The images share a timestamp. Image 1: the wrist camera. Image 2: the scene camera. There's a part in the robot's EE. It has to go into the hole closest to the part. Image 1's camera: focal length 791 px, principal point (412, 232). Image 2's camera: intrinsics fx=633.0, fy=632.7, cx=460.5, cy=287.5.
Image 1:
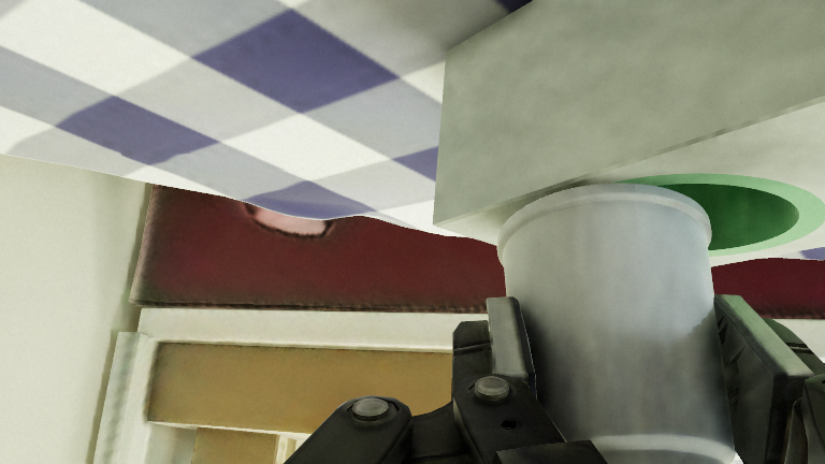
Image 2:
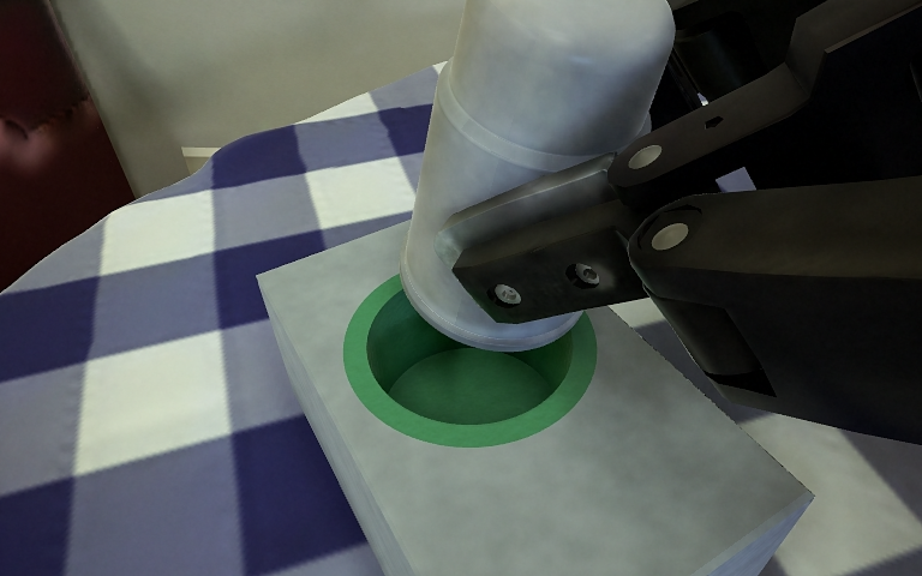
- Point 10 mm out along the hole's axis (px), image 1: (683, 266)
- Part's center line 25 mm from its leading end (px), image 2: (517, 194)

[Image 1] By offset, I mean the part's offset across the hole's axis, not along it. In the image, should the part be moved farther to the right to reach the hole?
Yes

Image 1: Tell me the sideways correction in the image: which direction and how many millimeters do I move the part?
Right, 17 mm
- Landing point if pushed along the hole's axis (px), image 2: (493, 287)
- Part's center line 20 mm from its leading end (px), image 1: (610, 323)
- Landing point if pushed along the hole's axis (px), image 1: (601, 216)
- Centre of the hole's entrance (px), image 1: (682, 221)
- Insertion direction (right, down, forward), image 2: [0.02, 0.73, 0.69]

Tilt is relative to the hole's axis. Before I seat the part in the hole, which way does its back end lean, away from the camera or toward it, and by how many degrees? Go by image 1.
Toward the camera, by 11 degrees.

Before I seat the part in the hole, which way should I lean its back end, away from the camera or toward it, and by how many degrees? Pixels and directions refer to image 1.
Away from the camera, by 11 degrees.
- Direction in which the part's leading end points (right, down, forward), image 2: [-0.15, 0.62, 0.77]
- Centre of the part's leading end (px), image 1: (600, 238)
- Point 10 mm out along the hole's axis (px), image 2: (469, 306)
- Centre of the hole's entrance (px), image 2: (469, 338)
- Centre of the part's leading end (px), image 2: (494, 271)

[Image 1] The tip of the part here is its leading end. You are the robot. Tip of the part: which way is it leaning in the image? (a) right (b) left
b

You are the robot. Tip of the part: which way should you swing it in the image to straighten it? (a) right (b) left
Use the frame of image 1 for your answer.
a
